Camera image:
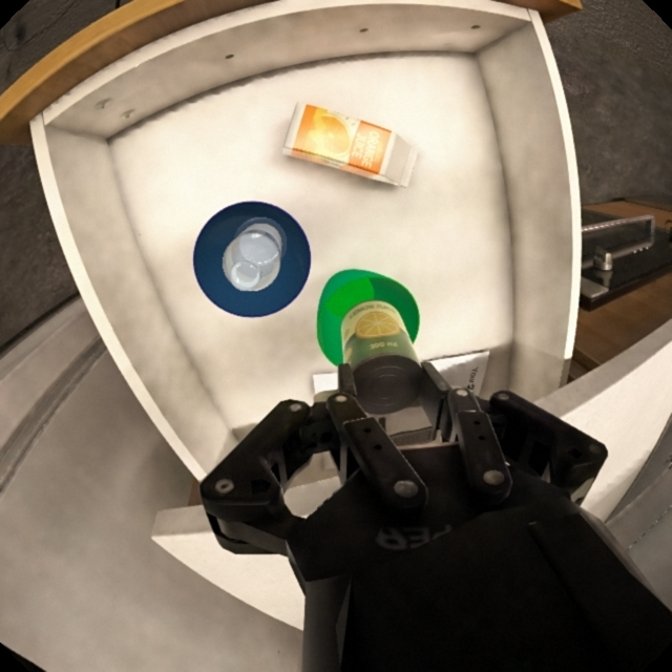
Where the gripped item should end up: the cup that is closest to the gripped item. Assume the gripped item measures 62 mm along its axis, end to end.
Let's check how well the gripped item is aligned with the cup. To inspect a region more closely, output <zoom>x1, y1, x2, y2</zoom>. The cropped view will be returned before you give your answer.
<zoom>240, 170, 480, 410</zoom>
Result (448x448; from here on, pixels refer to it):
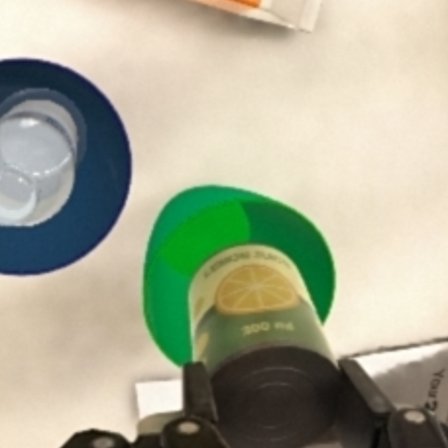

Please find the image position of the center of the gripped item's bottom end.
(245, 293)

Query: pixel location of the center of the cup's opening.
(243, 296)

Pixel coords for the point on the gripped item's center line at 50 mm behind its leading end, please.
(266, 379)

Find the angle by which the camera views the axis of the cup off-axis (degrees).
28°

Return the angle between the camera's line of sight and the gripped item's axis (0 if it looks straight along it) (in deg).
32°

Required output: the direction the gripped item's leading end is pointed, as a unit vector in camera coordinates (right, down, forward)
[-0.03, -0.54, 0.84]

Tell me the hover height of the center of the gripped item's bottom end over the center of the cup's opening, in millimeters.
8.9 mm

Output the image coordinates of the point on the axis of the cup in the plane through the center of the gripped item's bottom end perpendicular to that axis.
(249, 305)

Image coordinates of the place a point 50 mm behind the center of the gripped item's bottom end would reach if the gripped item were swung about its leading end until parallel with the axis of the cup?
(288, 360)

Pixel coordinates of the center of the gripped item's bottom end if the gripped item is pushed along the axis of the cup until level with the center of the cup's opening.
(239, 284)

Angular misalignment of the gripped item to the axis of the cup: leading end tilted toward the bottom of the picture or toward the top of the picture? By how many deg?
up, 7°

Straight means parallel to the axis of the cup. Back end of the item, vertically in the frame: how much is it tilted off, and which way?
7°, down

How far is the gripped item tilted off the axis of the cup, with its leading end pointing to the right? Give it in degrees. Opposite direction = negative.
7

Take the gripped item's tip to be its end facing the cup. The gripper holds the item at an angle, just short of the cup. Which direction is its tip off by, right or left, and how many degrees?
Right, 7 degrees

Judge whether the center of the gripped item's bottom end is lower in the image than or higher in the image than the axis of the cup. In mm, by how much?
higher, 5.2 mm

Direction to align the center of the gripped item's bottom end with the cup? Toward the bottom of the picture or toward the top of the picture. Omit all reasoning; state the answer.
down
